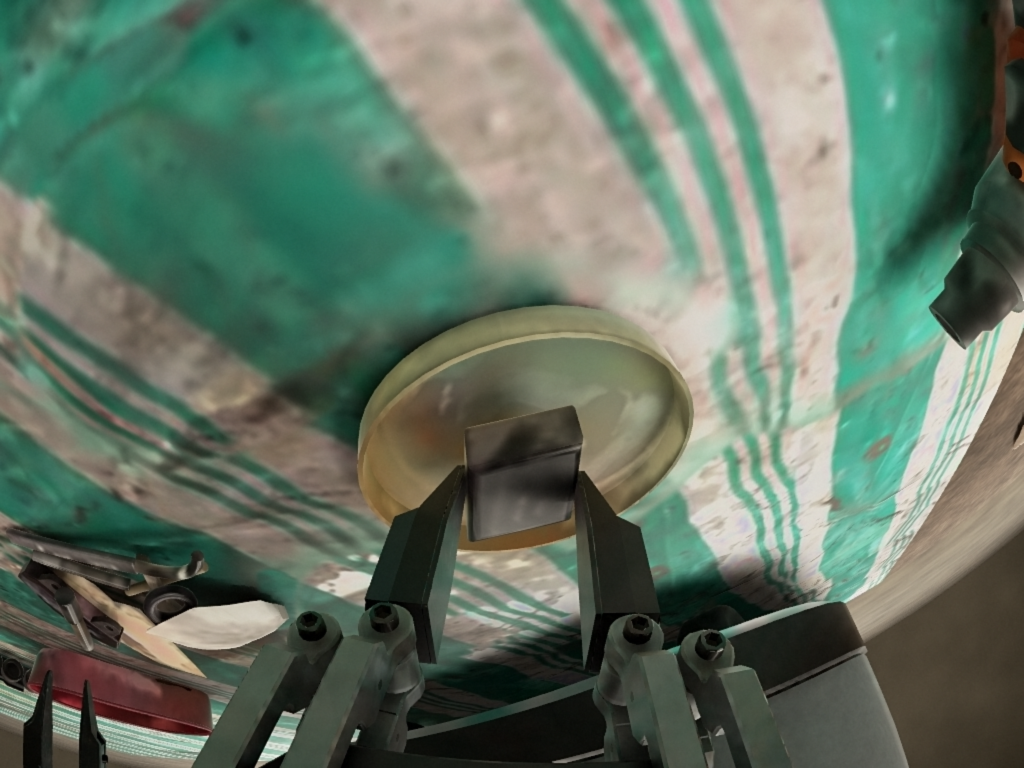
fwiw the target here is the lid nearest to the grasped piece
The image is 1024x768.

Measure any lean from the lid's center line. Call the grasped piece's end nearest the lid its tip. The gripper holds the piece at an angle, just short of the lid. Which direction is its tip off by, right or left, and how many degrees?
Right, 3 degrees

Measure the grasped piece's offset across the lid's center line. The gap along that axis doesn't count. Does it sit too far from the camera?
No.

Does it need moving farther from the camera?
Yes.

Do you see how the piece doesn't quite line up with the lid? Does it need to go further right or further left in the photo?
It needs to go further right.

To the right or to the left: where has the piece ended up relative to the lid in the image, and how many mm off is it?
To the left, 5.2 mm
